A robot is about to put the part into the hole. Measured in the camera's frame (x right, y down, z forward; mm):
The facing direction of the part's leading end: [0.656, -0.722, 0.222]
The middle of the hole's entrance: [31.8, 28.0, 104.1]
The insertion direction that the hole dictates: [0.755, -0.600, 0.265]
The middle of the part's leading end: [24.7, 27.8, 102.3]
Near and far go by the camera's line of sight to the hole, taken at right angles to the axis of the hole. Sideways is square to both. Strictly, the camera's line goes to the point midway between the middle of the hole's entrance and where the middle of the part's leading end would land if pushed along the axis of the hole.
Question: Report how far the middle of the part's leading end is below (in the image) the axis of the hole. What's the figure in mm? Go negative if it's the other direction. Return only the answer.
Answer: -4.2

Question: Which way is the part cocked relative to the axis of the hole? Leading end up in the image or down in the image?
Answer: up

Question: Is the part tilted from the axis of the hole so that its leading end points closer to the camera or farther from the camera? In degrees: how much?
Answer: closer, 6°
